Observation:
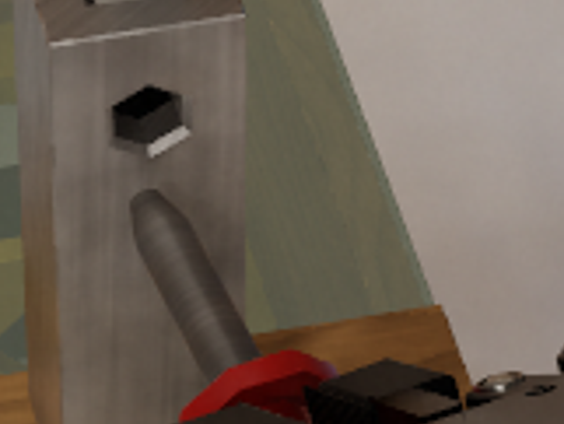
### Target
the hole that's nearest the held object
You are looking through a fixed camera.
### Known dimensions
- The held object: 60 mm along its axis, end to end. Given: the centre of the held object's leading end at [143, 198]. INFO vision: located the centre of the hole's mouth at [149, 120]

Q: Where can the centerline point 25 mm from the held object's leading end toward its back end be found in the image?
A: [244, 389]
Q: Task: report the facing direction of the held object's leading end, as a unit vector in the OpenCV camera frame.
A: [-0.38, -0.72, 0.58]
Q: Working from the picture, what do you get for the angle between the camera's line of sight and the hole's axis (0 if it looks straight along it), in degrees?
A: 43°
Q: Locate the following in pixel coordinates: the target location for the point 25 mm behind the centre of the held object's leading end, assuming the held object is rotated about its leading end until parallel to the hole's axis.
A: [199, 371]
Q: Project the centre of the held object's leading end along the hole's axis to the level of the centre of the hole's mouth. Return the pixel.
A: [133, 167]
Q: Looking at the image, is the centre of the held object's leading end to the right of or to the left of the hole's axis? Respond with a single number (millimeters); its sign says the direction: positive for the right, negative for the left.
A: -3
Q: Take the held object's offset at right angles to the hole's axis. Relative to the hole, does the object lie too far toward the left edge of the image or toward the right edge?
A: It lies too far toward the left edge.
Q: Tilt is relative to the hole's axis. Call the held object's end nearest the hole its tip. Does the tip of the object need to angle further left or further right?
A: Further right
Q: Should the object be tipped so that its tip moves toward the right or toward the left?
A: Its tip should move toward the right.
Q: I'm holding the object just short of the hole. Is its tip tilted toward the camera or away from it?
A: Toward the camera.
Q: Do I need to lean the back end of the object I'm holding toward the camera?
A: Yes.
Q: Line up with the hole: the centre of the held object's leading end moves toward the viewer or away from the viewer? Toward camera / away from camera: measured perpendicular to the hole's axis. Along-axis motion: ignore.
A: toward
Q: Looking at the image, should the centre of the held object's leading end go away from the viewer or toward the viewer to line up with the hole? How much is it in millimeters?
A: toward, 6 mm
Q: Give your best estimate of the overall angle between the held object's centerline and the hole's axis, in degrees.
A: 15°
